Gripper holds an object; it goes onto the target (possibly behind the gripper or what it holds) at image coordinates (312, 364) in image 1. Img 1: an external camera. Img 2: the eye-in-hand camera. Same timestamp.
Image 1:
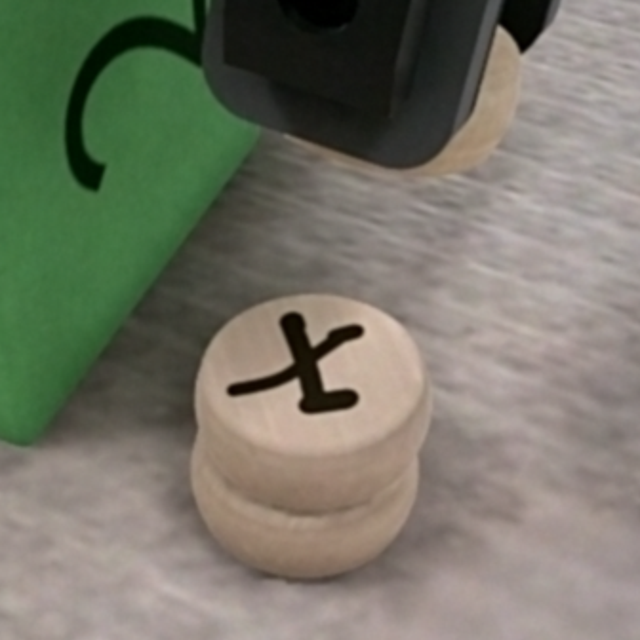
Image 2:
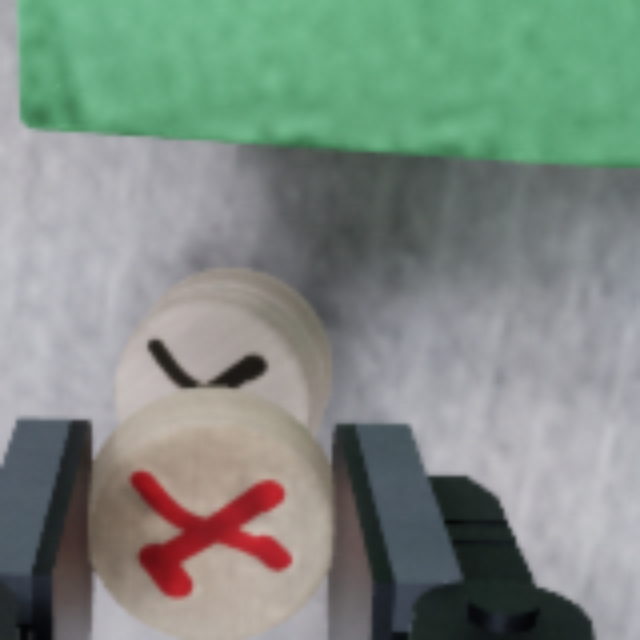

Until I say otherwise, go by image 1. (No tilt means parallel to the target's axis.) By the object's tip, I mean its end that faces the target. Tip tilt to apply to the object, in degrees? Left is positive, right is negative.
-13°
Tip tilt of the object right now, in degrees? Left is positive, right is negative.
+13°
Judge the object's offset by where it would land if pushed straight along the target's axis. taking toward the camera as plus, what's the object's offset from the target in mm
-6.1 mm
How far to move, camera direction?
6.1 mm toward the camera.
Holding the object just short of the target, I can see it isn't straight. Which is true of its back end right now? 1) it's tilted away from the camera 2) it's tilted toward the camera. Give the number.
1
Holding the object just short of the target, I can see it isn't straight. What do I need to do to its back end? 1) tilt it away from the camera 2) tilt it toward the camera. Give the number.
2
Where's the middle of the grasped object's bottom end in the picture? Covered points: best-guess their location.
(369, 120)
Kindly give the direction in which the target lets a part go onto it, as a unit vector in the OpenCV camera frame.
[0.06, 0.72, 0.69]
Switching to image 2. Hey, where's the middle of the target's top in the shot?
(208, 401)
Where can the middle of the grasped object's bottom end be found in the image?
(211, 492)
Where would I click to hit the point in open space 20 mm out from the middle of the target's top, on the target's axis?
(157, 443)
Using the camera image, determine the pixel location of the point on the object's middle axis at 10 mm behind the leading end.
(210, 538)
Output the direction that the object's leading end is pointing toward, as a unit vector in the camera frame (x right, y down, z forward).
[0.06, -0.37, 0.93]
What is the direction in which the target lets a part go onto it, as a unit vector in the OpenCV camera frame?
[0.31, -0.22, 0.93]
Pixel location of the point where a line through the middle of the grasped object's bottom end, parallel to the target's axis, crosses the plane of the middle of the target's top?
(272, 430)
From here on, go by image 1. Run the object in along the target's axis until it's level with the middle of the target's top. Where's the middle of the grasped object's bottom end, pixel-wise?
(363, 324)
